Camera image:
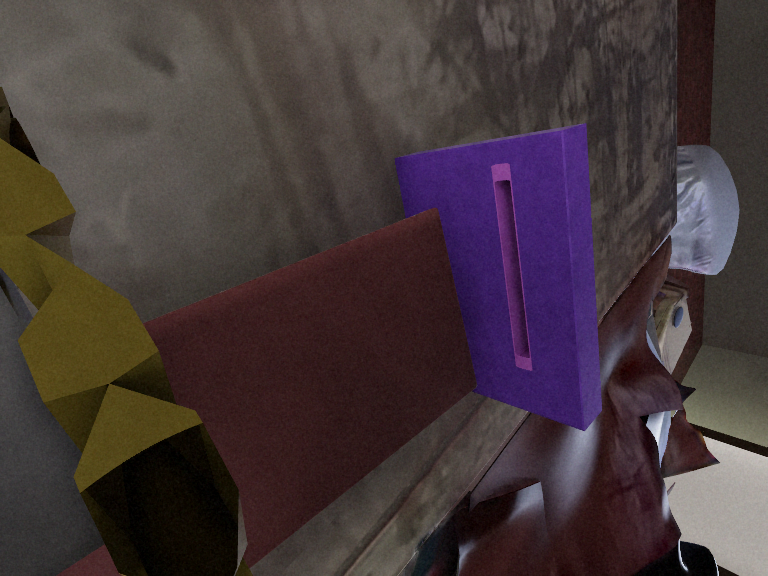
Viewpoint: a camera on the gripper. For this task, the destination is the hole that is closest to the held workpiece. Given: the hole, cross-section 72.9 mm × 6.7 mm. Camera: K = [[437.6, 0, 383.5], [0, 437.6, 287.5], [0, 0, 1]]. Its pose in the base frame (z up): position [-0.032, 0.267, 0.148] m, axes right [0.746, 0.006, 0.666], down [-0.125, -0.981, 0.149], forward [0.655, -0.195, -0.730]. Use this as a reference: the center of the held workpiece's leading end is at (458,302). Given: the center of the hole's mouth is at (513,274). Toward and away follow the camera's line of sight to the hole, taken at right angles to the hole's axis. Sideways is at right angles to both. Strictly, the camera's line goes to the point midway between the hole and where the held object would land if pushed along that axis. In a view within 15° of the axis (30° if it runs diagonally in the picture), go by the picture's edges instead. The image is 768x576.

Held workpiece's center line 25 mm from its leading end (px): (407,333)
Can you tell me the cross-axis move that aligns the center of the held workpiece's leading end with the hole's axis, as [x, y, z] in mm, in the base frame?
[0.3, -1.4, 1.0]
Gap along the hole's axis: 32.4 mm
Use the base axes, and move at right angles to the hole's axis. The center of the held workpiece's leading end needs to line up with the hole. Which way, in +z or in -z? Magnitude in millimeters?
1.0 mm +z
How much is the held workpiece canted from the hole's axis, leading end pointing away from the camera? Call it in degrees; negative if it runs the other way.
-2
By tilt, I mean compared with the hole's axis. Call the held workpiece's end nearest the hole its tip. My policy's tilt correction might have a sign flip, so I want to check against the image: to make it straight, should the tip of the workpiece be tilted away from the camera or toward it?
The tip should be tilted away from the camera.
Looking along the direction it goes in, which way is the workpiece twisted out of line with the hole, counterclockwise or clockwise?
It's twisted 2° counterclockwise out of line.
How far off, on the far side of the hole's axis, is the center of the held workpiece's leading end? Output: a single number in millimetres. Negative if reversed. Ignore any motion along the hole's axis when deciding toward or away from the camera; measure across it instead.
0.0
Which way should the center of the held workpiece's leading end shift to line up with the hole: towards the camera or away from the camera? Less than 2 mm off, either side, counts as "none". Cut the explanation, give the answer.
none
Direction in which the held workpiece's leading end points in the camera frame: [0.74, -0.37, 0.55]
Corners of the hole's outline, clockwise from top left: (494,181), (510,179), (530,358), (515,354)
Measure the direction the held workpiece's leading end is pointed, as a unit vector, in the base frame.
[0.96, 0.26, 0.04]
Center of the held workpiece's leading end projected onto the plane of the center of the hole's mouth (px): (510,270)
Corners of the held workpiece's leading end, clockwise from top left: (437,208), (440,207), (477,385), (474,384)
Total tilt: 2 degrees
